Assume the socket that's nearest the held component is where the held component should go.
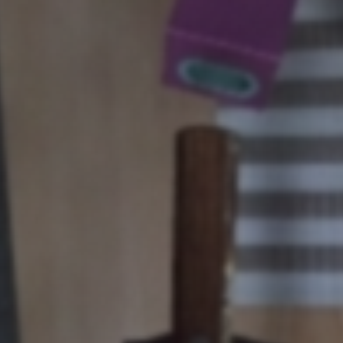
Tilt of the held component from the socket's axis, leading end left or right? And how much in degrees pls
Left, 13.4°

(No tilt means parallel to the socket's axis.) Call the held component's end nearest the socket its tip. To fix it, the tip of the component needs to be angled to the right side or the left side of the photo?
It needs to be angled to the right side.

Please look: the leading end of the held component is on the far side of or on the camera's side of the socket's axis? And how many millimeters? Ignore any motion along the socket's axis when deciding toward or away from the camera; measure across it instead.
Hard to tell from this view: probably between 10.0 mm to the camera's side and 1.0 mm to the far side. A closer look or another angle would help.

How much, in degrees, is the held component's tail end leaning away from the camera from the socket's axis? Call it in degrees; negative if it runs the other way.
+14.1

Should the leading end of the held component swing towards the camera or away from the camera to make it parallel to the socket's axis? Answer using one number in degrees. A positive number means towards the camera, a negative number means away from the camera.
-14.1
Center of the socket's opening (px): (218, 78)
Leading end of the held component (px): (208, 126)
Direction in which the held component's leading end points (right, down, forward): [0.05, -0.99, 0.13]
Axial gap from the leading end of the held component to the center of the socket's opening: 17.7 mm
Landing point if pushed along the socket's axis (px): (222, 75)
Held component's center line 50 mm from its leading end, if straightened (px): (162, 287)
